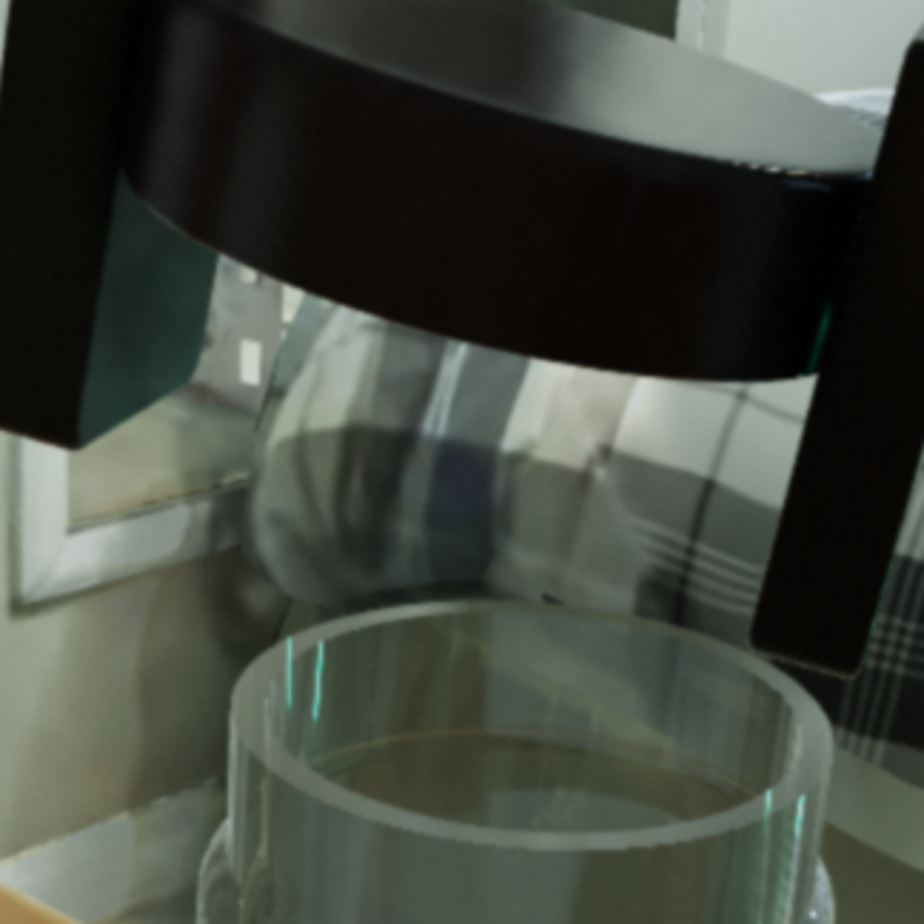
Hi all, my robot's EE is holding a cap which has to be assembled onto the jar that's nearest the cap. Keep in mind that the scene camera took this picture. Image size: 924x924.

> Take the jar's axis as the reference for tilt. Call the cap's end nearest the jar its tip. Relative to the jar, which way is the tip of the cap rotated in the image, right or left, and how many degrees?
Left, 8 degrees
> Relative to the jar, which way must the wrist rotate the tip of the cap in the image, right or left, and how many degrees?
Right, 8 degrees
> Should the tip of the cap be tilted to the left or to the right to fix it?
The tip should be tilted to the right.
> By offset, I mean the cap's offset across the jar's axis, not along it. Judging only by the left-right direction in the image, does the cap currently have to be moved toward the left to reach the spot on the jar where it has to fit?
No
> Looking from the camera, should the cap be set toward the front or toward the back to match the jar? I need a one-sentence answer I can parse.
It should be set toward the front.
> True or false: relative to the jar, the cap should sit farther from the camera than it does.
False
